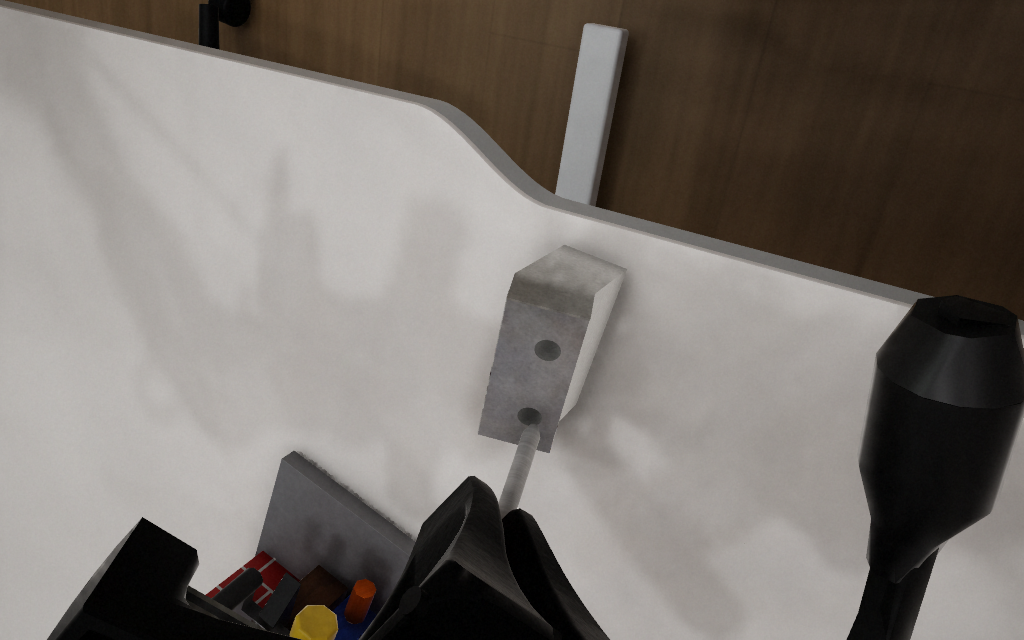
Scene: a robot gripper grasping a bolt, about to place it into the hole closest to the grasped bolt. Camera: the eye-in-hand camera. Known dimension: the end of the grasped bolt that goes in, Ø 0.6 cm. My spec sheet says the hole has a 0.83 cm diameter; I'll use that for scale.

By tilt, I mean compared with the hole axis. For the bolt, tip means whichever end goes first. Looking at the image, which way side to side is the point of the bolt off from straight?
Right

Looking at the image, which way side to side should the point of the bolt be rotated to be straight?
Left

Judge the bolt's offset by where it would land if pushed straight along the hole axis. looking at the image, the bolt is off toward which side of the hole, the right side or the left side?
the right side

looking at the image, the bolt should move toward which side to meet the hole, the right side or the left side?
the left side

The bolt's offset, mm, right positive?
2.2 mm

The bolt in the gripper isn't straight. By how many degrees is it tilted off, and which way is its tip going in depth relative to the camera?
7.8°, tip toward the camera

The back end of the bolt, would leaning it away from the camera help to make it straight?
No
